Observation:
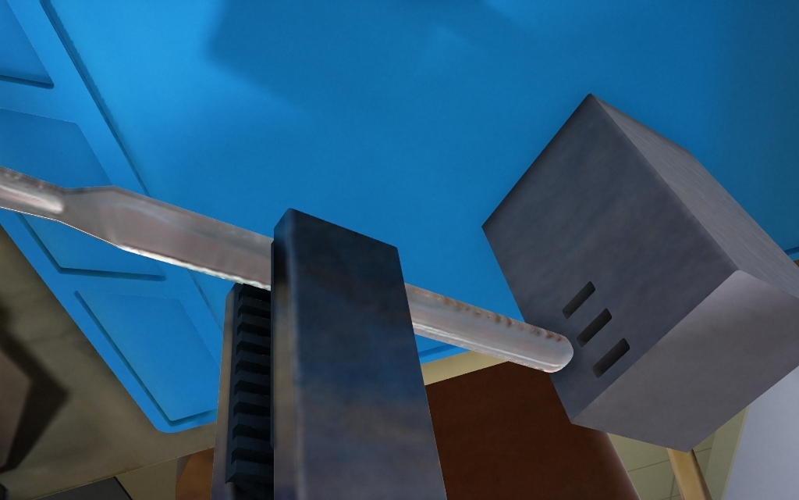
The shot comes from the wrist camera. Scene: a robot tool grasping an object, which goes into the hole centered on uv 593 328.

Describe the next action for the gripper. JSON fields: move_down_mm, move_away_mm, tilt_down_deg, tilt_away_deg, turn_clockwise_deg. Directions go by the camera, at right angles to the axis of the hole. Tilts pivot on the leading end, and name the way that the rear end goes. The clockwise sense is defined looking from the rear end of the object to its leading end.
{"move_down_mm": -9.2, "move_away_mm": -2.0, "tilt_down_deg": 0, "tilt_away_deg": 1, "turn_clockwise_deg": 12}

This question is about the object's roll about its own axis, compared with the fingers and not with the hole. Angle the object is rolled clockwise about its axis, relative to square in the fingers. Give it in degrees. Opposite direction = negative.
-19.5

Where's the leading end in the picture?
x=568, y=359

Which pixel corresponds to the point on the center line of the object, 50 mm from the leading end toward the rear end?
x=398, y=306

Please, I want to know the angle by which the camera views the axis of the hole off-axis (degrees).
44.8°

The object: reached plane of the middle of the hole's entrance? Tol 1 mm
no

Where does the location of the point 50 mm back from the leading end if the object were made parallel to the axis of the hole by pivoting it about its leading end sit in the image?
x=397, y=305

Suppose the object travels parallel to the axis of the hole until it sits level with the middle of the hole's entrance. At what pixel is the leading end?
x=576, y=362
